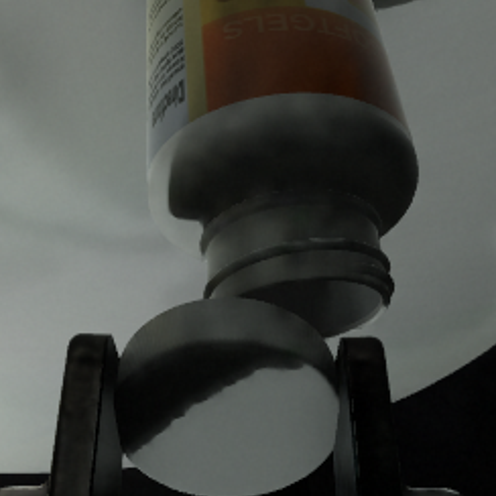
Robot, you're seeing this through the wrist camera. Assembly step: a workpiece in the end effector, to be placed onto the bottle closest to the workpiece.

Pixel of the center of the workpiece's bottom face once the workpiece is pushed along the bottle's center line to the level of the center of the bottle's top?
(221, 322)
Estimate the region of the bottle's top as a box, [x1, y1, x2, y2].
[210, 277, 391, 347]
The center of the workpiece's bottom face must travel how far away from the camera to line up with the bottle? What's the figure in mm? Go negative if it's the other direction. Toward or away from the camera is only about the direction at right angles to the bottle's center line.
1.4
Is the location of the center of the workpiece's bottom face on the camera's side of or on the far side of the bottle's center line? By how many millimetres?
1.4 mm to the camera's side
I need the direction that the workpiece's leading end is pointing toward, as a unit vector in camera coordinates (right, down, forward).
[-0.03, -0.47, 0.88]
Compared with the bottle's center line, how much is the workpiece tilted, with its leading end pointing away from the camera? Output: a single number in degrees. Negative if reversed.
31
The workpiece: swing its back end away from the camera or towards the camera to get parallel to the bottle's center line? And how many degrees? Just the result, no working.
31° away
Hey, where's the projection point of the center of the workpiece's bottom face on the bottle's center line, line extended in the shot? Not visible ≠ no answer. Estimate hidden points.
(309, 378)
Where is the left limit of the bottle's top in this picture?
(210, 326)
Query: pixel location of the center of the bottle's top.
(301, 316)
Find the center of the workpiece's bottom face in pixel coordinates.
(227, 385)
